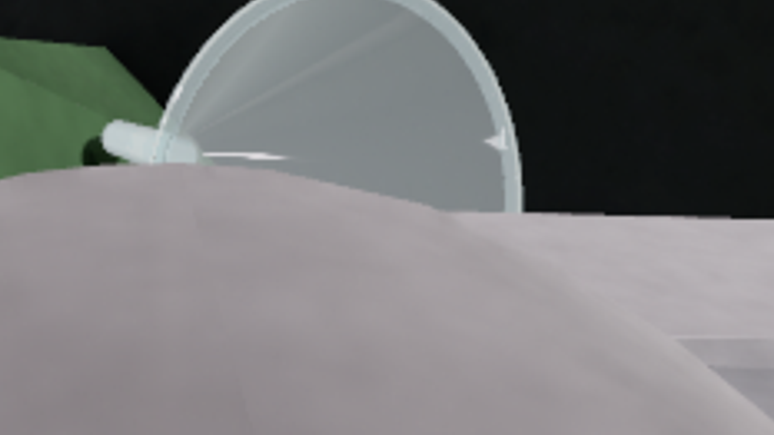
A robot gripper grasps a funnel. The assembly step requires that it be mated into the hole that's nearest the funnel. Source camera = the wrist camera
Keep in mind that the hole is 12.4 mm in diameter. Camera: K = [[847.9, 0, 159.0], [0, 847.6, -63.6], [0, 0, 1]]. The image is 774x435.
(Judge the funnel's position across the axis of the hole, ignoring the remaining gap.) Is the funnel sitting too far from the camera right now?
Yes
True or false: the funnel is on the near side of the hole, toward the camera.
False
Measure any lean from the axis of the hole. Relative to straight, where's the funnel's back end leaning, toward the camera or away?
It's leaning toward the camera.
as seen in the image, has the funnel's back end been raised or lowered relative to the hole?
it's been lowered.
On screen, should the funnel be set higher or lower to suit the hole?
lower
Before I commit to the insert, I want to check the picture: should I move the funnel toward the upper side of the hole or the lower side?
Move it toward the lower side in the picture.
